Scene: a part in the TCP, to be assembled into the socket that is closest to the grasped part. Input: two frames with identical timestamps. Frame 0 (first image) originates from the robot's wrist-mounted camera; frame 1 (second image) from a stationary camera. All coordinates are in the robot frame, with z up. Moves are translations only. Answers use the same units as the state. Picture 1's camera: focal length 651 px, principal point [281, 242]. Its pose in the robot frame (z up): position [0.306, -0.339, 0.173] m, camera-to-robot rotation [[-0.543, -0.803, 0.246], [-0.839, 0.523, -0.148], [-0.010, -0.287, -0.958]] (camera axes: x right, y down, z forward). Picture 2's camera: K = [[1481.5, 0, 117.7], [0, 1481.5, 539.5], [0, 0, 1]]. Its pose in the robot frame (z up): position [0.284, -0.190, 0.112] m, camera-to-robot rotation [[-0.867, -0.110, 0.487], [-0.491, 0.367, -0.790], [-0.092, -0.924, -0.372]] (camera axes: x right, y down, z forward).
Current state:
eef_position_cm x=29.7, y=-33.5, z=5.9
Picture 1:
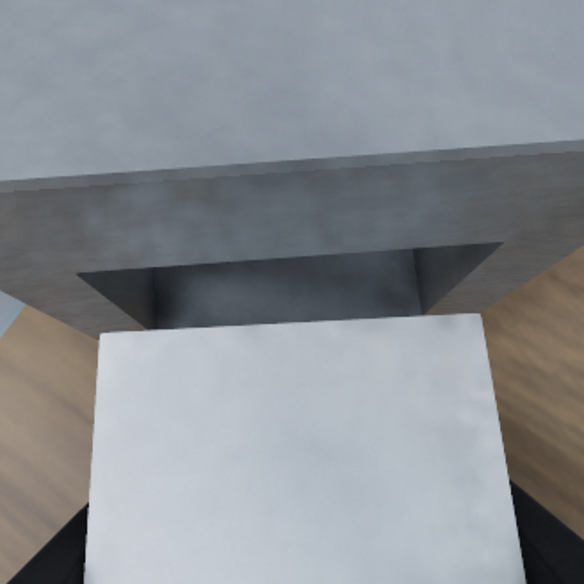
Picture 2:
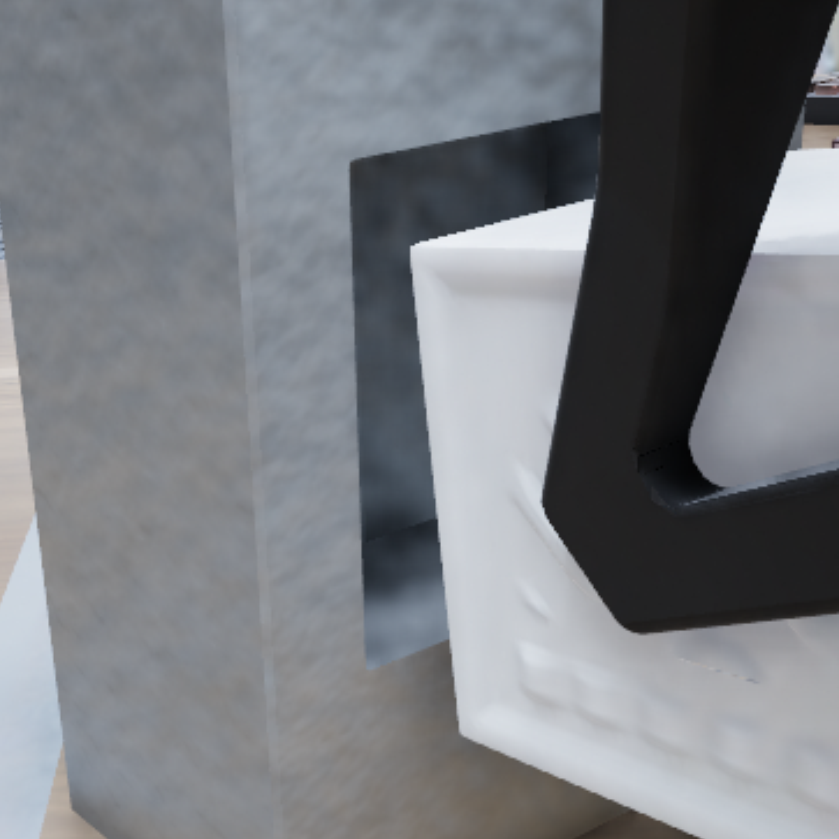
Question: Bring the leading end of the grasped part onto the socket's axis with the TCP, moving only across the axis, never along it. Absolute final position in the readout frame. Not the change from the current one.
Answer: x=29.7, y=-33.5, z=6.4
